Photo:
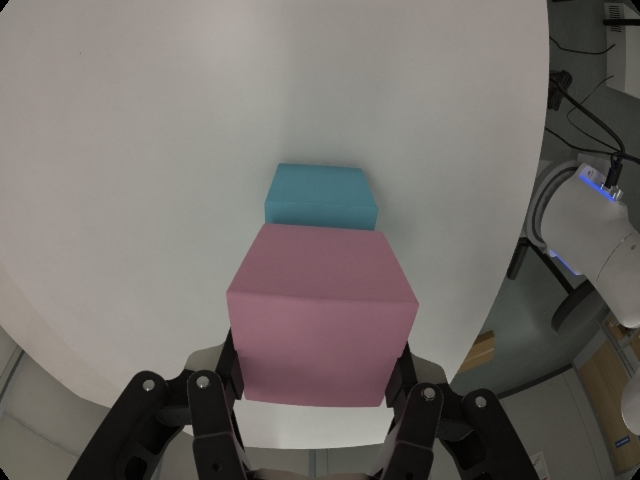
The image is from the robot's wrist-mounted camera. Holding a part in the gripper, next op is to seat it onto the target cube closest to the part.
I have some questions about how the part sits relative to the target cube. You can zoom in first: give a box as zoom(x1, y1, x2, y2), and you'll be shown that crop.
zoom(110, 130, 460, 480)
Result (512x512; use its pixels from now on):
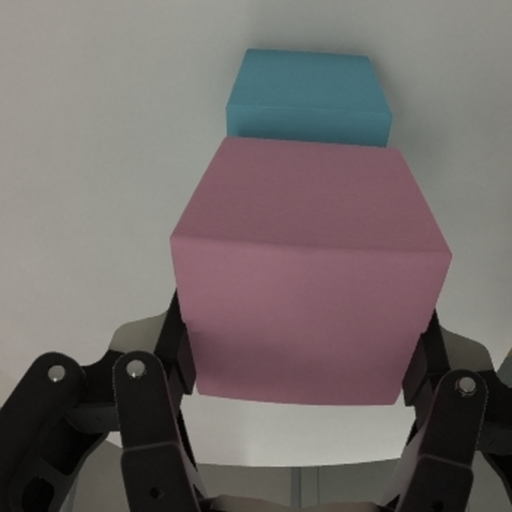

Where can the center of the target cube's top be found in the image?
x=304, y=177

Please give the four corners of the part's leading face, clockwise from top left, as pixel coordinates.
x=223, y=134, x=400, y=147, x=373, y=282, x=228, y=272

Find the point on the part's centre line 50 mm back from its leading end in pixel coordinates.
x=304, y=315

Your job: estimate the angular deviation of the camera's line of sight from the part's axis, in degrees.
32°

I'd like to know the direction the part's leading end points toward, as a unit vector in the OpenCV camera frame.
[0.01, -0.41, 0.91]

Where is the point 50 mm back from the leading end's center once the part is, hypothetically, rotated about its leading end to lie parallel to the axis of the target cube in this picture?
x=308, y=336

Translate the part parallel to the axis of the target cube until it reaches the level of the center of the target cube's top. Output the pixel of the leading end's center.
x=305, y=190

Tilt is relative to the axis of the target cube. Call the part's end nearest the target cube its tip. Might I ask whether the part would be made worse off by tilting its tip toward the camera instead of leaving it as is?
No

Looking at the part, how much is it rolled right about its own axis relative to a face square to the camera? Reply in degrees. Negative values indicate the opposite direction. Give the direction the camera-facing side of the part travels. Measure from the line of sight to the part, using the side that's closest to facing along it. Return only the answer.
3

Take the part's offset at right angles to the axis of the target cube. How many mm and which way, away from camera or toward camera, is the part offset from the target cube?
6.4 mm away from the camera.

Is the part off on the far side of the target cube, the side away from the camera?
Yes
